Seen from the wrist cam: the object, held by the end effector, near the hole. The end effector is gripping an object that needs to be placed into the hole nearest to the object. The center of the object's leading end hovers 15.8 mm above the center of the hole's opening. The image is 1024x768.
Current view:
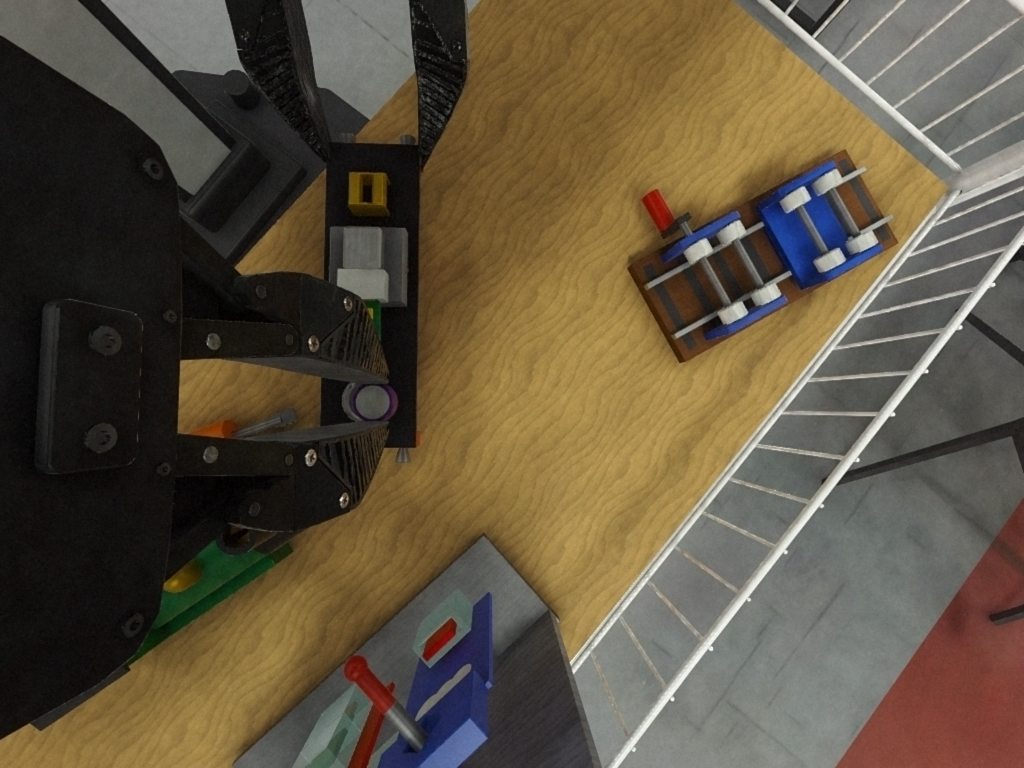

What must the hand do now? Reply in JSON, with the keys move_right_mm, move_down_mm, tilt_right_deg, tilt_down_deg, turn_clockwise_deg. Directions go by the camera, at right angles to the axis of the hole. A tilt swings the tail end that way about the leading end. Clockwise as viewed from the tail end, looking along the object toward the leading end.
{"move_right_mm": -10.1, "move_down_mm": -1.1, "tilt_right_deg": 0, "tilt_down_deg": 0, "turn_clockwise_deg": 0}
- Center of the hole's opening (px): x=365, y=400
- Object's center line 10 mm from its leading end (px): x=372, y=402
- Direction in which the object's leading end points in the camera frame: [-0.04, 0.05, 1.00]
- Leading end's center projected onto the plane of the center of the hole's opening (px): x=386, y=402
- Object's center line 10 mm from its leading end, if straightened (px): x=372, y=402
